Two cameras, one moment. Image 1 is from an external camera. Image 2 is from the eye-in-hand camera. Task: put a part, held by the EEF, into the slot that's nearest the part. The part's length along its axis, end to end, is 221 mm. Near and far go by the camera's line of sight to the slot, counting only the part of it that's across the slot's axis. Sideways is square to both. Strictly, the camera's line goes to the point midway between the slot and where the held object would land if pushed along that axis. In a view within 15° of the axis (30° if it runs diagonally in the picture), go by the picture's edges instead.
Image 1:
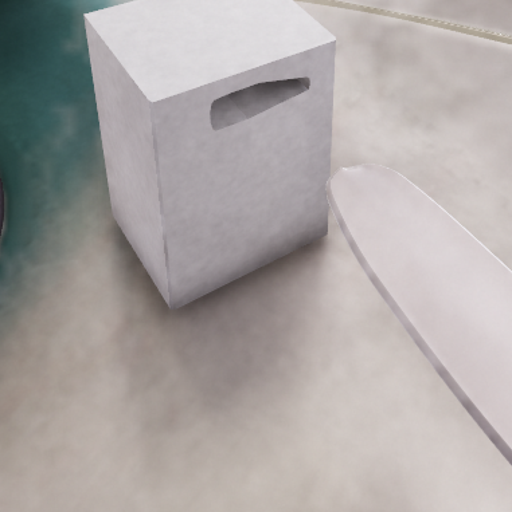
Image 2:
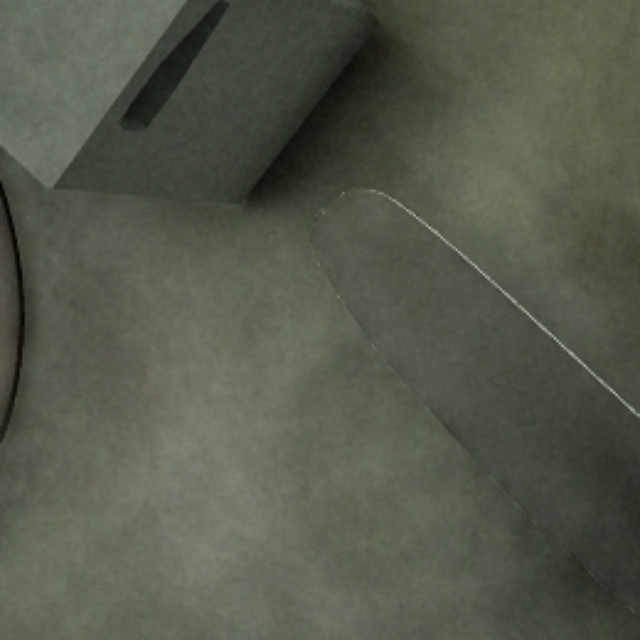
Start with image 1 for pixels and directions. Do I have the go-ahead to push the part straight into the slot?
Yes. It's lined up and straight, so slide it straight in.
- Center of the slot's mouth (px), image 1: (261, 98)
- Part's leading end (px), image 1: (341, 168)
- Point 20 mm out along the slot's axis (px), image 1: (323, 164)
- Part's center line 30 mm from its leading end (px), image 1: (473, 298)
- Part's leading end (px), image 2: (321, 207)
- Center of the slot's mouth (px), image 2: (175, 66)
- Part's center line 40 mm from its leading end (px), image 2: (568, 434)
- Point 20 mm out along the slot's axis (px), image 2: (299, 184)
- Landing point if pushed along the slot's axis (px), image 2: (167, 61)
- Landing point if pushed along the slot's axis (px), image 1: (263, 86)
